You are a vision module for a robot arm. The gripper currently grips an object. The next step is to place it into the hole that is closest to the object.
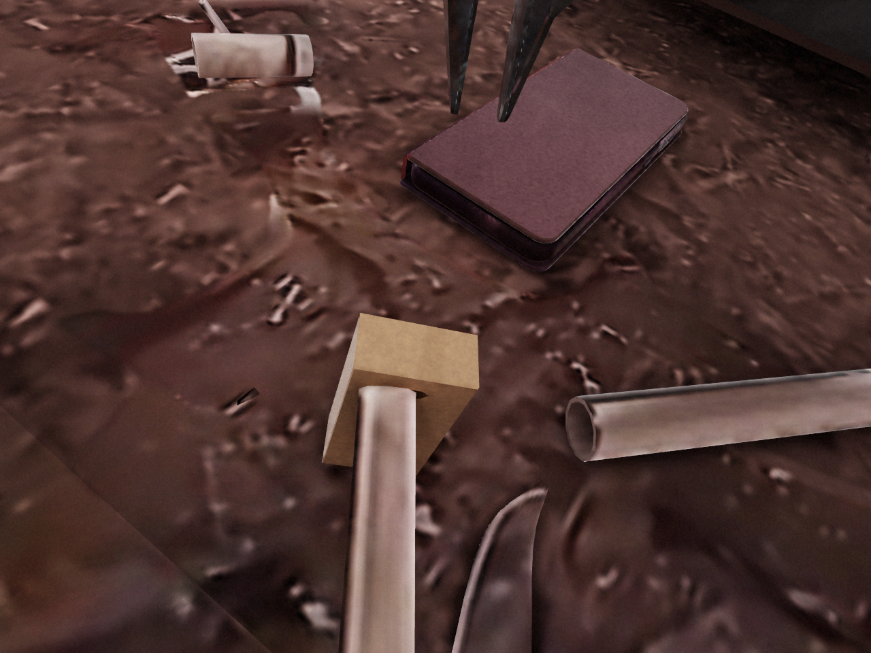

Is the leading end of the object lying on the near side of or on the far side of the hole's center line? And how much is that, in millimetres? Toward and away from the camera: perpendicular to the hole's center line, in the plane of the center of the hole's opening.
Near side, 2 mm

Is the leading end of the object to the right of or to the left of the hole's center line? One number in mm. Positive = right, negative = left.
-3

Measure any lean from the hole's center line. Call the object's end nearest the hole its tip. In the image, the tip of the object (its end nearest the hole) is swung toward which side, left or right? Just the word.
left

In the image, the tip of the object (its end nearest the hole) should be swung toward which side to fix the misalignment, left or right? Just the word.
right

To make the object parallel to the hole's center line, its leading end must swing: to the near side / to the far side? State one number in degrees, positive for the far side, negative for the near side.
-1
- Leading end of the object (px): [387, 390]
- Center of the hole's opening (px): [399, 393]
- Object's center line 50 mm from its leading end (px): [378, 617]
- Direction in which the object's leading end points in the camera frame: [-0.02, -0.79, 0.61]
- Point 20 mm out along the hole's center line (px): [394, 470]
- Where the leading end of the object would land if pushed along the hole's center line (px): [387, 388]
